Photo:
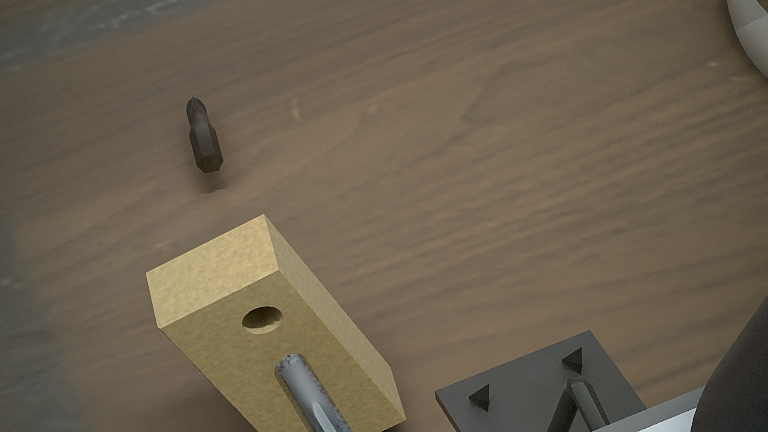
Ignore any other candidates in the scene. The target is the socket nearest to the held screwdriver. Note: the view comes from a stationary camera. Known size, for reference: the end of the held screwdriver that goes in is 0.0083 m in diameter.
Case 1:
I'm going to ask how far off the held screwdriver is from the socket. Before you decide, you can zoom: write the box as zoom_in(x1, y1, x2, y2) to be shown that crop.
zoom_in(180, 202, 410, 432)
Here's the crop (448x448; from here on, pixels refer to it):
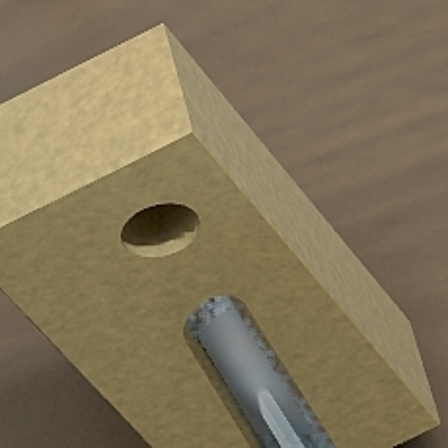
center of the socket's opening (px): (160, 230)
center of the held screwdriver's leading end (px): (215, 322)
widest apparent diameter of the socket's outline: 81 px
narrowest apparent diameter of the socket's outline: 51 px
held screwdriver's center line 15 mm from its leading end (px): (264, 401)
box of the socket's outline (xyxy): [120, 203, 200, 257]
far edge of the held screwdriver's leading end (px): (222, 346)
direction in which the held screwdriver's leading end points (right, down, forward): [-0.41, -0.56, 0.72]
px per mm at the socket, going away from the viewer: 5.3
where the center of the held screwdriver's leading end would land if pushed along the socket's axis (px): (186, 214)
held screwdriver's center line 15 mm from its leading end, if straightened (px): (241, 421)
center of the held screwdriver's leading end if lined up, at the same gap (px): (189, 339)
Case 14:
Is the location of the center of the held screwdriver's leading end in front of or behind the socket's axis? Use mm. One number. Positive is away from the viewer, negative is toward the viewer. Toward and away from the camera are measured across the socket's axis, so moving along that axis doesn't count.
-1.7
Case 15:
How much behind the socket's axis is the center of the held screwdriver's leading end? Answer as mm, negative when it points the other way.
-1.7
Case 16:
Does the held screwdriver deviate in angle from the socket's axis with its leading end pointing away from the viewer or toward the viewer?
away
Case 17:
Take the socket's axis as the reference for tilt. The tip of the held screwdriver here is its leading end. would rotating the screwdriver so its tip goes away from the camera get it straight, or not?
no
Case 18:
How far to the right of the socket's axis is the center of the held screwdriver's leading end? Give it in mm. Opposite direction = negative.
3.5
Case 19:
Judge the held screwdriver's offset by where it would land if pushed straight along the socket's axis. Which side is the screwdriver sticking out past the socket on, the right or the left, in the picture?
right
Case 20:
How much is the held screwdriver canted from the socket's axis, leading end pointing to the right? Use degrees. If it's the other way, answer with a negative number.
-12
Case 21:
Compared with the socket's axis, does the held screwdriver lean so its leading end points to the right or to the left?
left
